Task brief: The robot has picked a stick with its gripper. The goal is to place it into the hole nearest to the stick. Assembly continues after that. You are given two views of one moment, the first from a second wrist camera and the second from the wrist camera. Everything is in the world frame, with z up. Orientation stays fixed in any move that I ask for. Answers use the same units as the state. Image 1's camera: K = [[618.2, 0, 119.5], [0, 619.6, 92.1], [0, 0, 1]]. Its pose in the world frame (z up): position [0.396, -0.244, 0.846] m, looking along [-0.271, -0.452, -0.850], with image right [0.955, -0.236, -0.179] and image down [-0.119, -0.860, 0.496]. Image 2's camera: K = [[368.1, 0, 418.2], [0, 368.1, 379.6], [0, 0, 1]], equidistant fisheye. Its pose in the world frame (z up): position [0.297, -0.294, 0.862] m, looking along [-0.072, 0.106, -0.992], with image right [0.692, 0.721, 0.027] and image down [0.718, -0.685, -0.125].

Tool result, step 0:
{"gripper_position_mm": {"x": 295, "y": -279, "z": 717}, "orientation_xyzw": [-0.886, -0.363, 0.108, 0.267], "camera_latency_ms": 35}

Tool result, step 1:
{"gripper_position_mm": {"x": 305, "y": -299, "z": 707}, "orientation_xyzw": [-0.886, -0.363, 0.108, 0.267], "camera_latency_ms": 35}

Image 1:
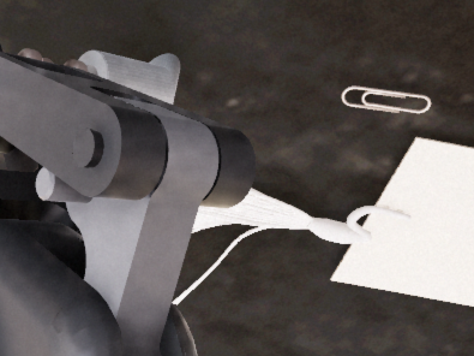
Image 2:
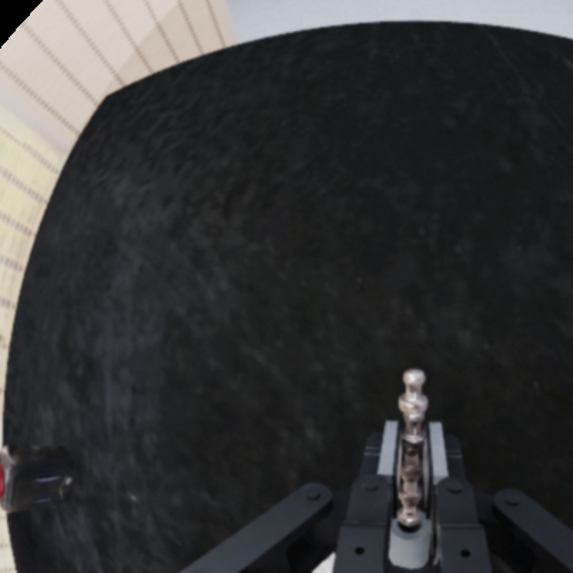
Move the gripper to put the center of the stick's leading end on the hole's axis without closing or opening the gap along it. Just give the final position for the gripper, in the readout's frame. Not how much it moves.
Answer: {"x": 306, "y": -299, "z": 708}
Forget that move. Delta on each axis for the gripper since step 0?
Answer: {"x": 10, "y": -20, "z": -10}
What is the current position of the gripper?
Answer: {"x": 305, "y": -299, "z": 707}
